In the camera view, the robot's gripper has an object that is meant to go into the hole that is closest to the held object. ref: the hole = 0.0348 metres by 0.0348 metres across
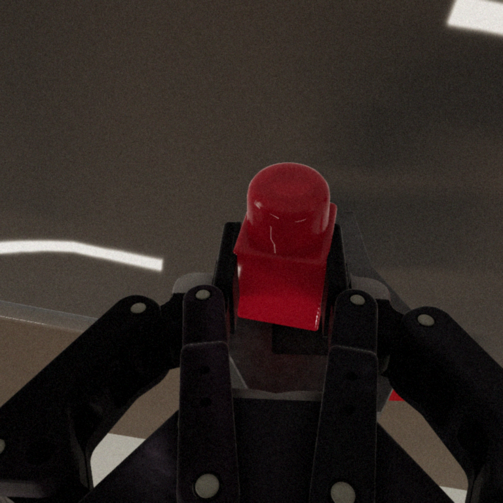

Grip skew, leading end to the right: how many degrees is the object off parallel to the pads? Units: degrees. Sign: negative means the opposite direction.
0.1
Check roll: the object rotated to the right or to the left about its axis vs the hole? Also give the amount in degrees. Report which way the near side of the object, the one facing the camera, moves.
10.3° left
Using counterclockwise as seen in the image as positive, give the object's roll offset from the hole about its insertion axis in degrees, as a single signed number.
-10.3
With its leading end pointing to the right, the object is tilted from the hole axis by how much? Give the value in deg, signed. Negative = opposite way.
0.3
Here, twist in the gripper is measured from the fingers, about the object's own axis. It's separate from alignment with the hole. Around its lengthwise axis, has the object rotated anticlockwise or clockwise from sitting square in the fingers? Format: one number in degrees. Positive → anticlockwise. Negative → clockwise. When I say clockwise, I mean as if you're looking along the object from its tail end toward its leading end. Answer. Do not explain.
-9.9
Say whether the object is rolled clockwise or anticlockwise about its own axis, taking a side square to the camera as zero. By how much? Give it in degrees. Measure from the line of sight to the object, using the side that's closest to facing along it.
8.5° clockwise
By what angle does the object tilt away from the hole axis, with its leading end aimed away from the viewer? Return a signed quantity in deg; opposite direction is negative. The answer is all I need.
0.0
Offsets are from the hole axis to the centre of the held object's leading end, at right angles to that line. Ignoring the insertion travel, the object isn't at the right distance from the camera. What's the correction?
Bring it closer to the camera.
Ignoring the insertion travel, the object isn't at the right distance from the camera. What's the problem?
It's too far from the camera.
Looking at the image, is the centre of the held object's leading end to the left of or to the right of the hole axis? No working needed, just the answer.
Left
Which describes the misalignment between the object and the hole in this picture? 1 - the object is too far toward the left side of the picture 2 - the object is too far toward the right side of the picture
1
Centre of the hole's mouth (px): (313, 318)
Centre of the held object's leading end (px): (284, 292)
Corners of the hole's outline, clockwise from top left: (273, 284), (351, 286), (360, 356), (271, 353)
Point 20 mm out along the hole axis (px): (317, 289)
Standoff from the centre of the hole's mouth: 15 mm
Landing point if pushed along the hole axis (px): (283, 313)
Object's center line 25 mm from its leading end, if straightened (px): (286, 250)
